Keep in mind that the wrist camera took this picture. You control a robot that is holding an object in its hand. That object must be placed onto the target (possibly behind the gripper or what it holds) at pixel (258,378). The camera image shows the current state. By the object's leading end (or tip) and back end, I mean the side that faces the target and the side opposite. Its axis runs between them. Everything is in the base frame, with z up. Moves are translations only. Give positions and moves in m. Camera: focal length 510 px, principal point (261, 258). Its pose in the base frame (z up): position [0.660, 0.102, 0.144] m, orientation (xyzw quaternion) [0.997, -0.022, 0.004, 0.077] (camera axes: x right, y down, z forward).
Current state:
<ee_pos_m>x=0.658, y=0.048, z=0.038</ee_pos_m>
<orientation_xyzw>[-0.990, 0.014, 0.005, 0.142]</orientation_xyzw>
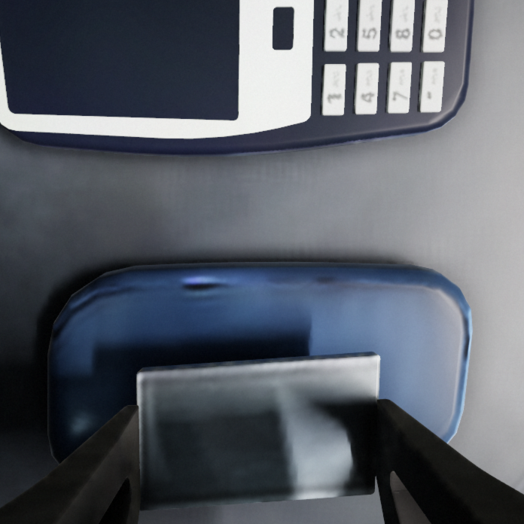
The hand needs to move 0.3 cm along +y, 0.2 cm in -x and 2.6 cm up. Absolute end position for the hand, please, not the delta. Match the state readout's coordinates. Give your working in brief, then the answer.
Now at x=0.658, y=0.048, z=0.038
Move by x=-0.002, y=0.003, z=0.026
x: 0.658 - 0.002 = 0.656
y: 0.048 + 0.003 = 0.051
z: 0.038 + 0.026 = 0.064
Answer: x=0.656, y=0.051, z=0.064
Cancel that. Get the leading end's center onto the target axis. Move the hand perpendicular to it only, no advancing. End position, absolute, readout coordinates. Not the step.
x=0.658, y=0.051, z=0.038
